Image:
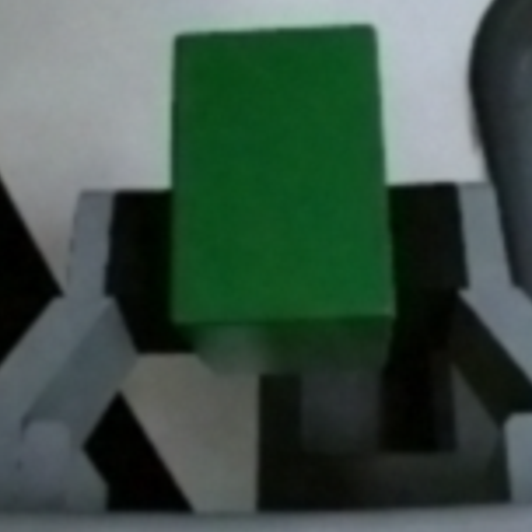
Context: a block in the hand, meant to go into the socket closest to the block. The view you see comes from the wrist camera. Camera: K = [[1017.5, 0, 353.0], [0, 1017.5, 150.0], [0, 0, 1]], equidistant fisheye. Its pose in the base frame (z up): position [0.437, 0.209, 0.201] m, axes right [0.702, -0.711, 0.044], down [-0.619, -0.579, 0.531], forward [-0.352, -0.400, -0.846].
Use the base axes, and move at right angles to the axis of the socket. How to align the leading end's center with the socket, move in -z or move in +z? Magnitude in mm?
-z, 1.6 mm

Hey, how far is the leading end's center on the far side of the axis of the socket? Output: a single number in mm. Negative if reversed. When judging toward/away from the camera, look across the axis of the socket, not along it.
-3.8

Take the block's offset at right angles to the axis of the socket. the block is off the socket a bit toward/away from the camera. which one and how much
toward, 3.8 mm

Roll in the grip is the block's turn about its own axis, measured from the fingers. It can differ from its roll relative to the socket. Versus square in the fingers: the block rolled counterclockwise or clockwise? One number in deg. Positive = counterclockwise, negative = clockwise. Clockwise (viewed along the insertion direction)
0.9

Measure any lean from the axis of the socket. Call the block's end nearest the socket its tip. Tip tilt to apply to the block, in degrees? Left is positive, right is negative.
+2.6°

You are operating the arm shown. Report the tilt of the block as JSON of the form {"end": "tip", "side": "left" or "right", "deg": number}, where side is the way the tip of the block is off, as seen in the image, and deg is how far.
{"end": "tip", "side": "right", "deg": 2.6}

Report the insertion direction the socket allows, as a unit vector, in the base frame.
[-0.71, -0.62, -0.35]

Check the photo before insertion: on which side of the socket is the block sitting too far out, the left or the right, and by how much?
The left, 15.9 mm

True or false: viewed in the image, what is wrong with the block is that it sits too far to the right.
False

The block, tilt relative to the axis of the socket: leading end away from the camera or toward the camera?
Away

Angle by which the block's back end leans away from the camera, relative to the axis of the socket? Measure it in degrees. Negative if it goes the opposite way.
-16.2

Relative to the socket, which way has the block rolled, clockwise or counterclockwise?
Counterclockwise
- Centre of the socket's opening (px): (376,354)
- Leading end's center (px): (294,252)
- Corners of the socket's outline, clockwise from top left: (301,262), (442,264), (457,452), (302,452)
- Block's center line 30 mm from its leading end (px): (280,185)
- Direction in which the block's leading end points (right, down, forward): [0.00, 0.37, 0.93]
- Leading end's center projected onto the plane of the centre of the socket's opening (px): (289,360)
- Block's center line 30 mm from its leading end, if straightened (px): (301,128)
